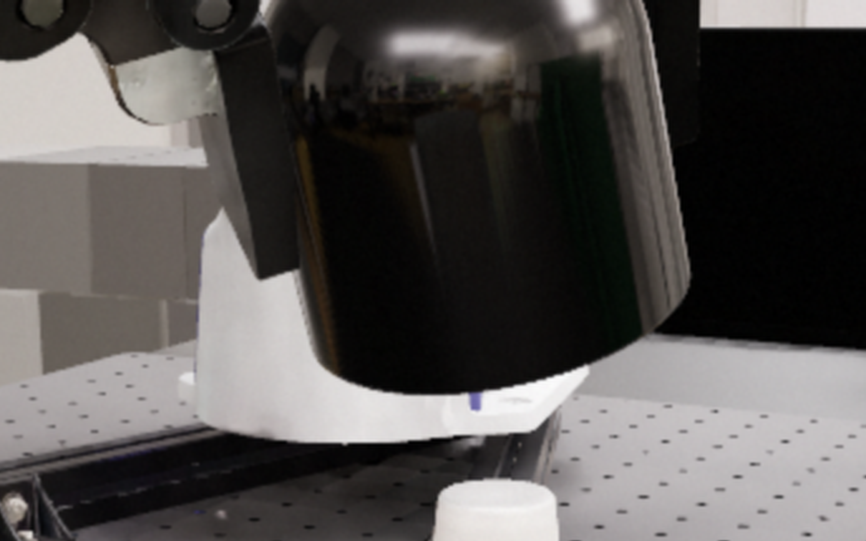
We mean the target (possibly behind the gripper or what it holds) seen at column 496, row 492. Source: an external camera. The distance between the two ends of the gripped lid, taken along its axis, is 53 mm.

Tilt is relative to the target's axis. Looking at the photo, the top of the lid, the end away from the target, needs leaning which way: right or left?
right
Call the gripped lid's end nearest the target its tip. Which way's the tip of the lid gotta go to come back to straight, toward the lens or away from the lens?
Toward
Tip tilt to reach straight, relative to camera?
16.0° toward the camera.
